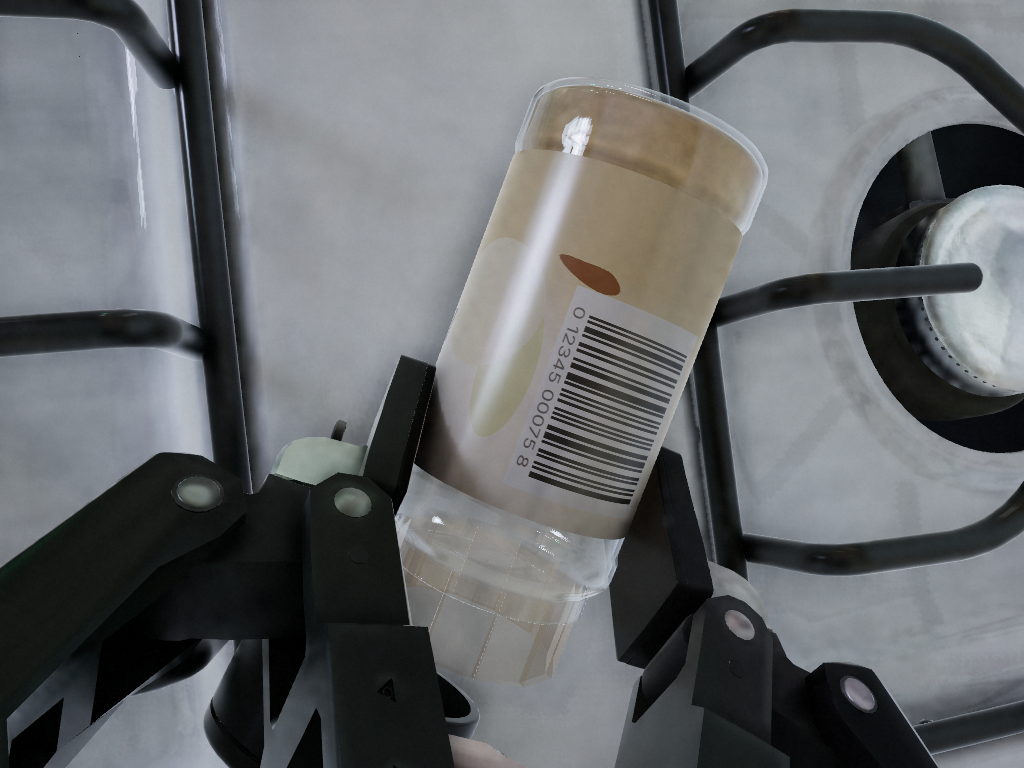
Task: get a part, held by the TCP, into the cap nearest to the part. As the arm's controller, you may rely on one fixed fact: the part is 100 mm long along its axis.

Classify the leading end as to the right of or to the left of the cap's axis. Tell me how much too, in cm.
1.29 cm right

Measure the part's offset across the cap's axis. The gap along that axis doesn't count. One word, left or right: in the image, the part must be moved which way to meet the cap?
left
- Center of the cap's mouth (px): [370, 661]
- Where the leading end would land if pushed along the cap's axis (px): [437, 683]

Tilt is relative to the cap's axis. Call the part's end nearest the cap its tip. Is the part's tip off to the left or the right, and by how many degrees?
The right, 4.1°

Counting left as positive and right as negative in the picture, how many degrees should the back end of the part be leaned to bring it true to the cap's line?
-4.1°

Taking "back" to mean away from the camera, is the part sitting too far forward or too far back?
too far back
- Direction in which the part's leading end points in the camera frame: [-0.35, 0.93, 0.05]

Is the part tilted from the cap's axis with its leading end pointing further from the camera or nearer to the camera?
Further

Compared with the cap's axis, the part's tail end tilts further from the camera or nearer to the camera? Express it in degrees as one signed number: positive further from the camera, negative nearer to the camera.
-13.1
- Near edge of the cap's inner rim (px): [351, 686]
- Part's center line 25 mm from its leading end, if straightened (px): [516, 509]
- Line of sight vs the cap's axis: 77.7°
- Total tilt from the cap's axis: 13.7°
